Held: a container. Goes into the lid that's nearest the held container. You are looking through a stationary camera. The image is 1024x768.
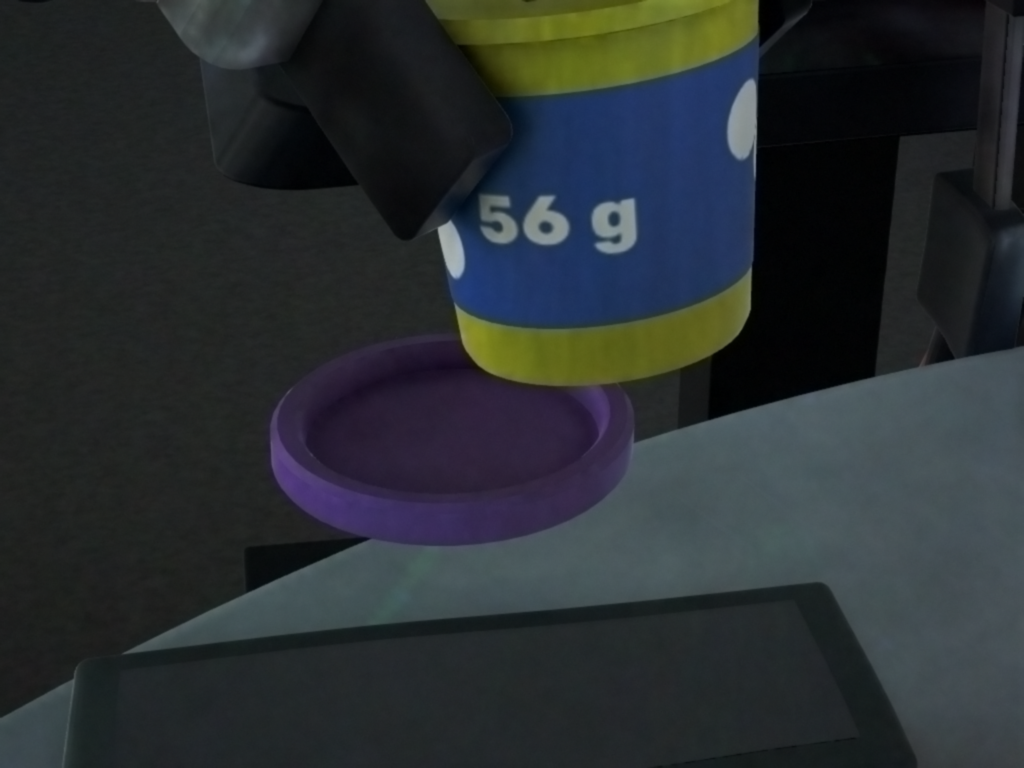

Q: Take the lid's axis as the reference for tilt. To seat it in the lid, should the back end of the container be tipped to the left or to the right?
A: right

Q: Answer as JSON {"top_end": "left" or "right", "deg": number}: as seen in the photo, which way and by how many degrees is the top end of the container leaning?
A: {"top_end": "left", "deg": 7}

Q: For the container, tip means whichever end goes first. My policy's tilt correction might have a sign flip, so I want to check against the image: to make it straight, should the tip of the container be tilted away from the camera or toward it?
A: The tip should be tilted away from the camera.

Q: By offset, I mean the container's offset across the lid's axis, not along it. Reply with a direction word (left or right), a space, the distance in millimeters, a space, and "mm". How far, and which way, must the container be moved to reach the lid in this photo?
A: left 21.1 mm

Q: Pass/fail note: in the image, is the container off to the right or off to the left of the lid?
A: Off to the right

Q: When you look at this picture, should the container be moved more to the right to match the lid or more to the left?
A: left

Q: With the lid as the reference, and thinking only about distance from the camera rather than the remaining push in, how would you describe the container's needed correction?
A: Further from the camera
